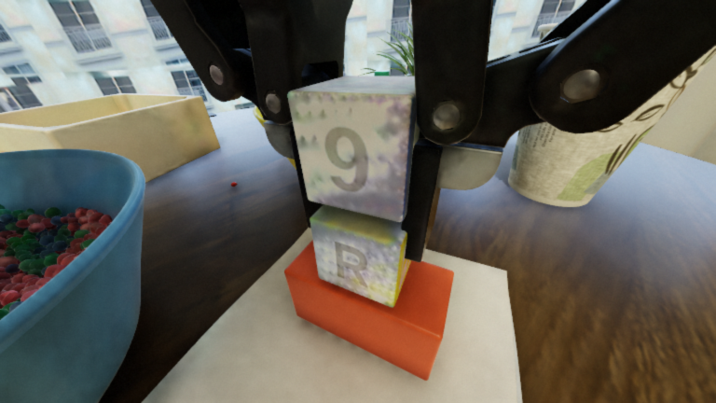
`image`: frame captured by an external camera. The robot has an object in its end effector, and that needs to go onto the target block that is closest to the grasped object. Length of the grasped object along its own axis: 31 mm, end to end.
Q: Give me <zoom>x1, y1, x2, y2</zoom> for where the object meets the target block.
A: <zoom>210, 0, 490, 280</zoom>
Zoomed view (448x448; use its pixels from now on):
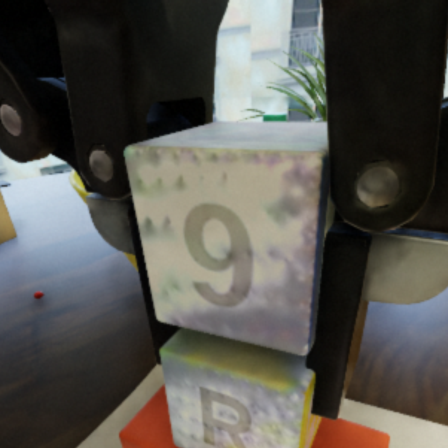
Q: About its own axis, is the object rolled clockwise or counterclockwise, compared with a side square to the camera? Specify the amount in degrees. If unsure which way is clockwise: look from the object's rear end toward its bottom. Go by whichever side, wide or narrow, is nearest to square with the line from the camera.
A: clockwise, 22.8°
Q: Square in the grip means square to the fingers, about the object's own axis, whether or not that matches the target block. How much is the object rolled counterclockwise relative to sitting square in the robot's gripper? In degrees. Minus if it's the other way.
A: 0.4
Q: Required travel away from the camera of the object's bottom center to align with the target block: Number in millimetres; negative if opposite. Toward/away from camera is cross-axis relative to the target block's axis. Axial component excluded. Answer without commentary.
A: -2
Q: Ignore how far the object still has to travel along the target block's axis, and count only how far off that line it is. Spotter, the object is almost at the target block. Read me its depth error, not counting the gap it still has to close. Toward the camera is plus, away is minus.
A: -2 mm
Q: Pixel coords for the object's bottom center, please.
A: (257, 300)
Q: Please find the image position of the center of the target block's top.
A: (257, 326)
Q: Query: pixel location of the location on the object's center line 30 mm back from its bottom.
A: (255, 137)
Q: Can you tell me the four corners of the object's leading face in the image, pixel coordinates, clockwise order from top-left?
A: (154, 323), (225, 260), (345, 280), (307, 361)
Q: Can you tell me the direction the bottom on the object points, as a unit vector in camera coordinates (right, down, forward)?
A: [0.04, 0.83, 0.56]
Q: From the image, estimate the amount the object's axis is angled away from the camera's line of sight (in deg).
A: 59.6°
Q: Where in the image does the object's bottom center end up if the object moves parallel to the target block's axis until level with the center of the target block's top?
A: (257, 319)
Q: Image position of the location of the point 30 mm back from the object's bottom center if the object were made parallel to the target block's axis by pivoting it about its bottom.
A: (258, 137)
